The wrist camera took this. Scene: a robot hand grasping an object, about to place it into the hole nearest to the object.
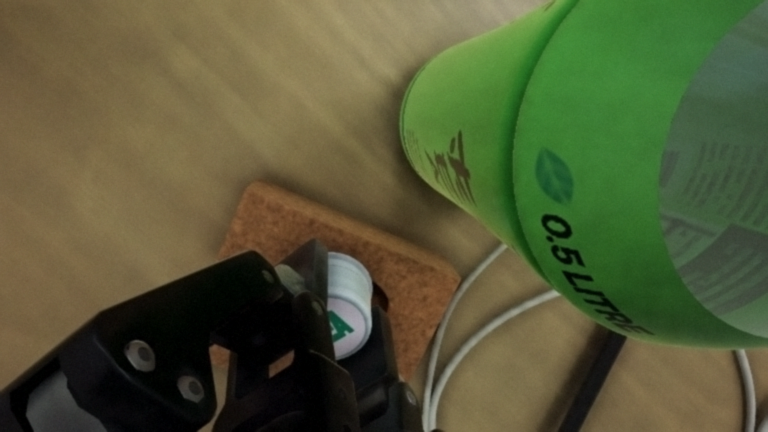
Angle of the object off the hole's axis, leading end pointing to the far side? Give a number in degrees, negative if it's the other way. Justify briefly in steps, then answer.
If it were straight, the object would be seen about 21° from end-on
It's seen about 34° from end-on
Its back end leans 34 - 21 = 13° to the far side, so its leading end points to the near side
Final answer: -13

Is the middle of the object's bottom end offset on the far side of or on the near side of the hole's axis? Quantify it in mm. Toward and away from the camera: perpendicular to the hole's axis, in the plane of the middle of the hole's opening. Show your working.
Leading end at (329,289), hole at (346,316)
Gap along the axis ≈ 15.7 mm
Pushed straight in, it lands at (330,275)
Its miss has a component of 41.5 px to the near side
Scale that way ≈ 2.26 px/mm
Offset = 41.5 / 2.26 = 18.4 mm
Final answer: 18.4 mm to the near side

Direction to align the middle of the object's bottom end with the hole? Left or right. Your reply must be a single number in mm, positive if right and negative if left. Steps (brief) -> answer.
Leading end at (329,289), hole at (346,316)
Gap along the axis ≈ 15.7 mm
Pushed straight in, it lands at (330,275)
Its miss has a component of 16.4 px left
Scale that way ≈ 2.41 px/mm
Offset = 16.4 / 2.41 = 6.8 mm
Final answer: 6.8
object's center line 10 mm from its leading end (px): (329,304)
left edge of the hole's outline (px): (300,317)
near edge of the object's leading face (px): (329,251)
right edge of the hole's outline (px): (391,315)
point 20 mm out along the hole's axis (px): (347,338)
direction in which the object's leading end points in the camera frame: [-0.08, -0.43, 0.90]
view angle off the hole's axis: 24°
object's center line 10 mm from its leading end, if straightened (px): (329,299)
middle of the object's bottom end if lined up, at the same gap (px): (347,333)
